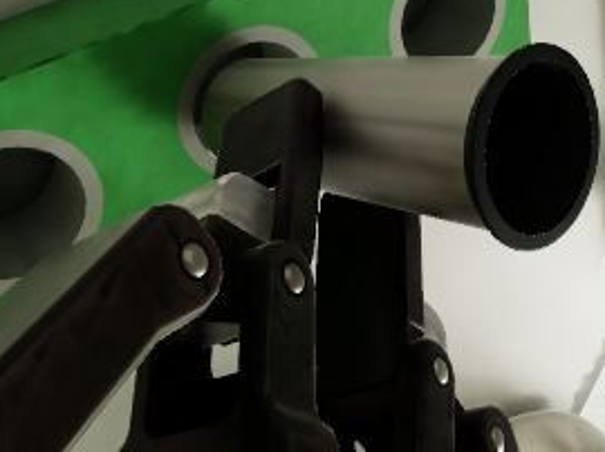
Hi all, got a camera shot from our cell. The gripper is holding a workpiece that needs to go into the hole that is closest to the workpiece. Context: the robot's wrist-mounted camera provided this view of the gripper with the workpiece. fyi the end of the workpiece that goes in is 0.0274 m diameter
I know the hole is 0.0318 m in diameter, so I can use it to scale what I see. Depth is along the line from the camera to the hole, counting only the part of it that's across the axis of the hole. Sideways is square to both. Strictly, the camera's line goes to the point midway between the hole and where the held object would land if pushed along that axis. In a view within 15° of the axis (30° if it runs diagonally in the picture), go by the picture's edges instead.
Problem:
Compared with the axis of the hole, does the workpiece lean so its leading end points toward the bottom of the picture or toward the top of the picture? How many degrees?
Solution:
18° down
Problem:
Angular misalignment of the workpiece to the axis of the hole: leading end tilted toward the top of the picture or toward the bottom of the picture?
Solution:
down
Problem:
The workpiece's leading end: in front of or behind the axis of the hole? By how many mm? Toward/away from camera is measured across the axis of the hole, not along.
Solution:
2 mm in front
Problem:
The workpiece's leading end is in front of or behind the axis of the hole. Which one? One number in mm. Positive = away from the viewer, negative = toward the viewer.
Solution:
-2
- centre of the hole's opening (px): [255, 104]
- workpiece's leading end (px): [250, 115]
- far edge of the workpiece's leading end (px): [288, 144]
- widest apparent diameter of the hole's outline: 132 px
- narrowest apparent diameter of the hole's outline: 110 px
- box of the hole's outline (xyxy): [193, 41, 312, 165]
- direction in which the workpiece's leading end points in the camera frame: [-0.64, -0.08, 0.76]
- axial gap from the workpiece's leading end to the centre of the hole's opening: 4 mm
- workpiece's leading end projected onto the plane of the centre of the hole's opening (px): [242, 109]
